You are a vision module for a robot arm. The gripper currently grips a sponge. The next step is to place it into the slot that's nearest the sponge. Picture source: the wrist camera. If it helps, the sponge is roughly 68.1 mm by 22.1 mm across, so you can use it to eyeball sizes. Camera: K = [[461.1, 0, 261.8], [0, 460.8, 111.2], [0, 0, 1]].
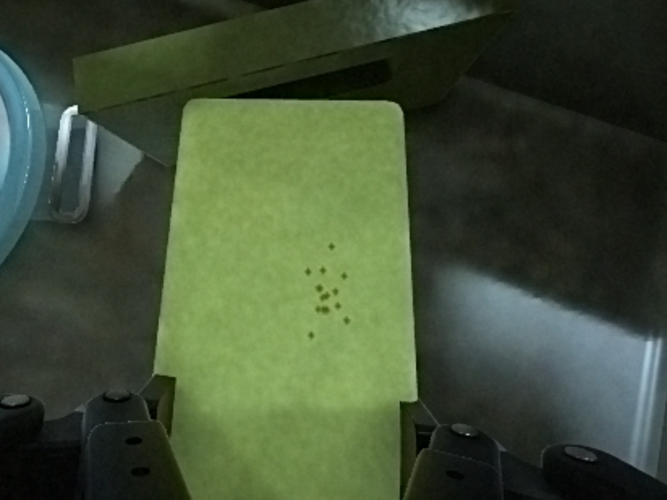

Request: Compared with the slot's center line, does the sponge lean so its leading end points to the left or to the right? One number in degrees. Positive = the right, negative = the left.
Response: 14.9
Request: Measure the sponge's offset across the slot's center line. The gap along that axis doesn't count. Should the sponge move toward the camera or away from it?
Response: away
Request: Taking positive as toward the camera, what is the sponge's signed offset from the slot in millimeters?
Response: +12 mm
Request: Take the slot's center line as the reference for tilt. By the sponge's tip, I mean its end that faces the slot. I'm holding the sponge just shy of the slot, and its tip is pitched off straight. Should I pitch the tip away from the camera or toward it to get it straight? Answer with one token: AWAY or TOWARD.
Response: TOWARD
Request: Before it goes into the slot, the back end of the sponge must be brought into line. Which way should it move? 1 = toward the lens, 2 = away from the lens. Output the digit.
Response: 2
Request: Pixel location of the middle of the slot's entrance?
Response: (298, 92)
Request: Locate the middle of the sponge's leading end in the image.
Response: (291, 107)
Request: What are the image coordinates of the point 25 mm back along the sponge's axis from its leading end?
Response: (289, 183)
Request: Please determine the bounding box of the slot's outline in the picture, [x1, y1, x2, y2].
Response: [192, 54, 404, 125]
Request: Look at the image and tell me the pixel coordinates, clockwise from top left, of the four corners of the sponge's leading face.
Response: (185, 95), (400, 97), (390, 118), (199, 114)
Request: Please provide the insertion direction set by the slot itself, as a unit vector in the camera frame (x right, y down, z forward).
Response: [-0.21, -0.93, 0.31]
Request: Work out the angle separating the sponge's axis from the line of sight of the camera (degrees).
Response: 70.5
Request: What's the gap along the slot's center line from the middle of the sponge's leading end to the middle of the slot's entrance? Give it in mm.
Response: 8 mm
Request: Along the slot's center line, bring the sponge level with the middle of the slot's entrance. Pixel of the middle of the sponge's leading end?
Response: (285, 83)
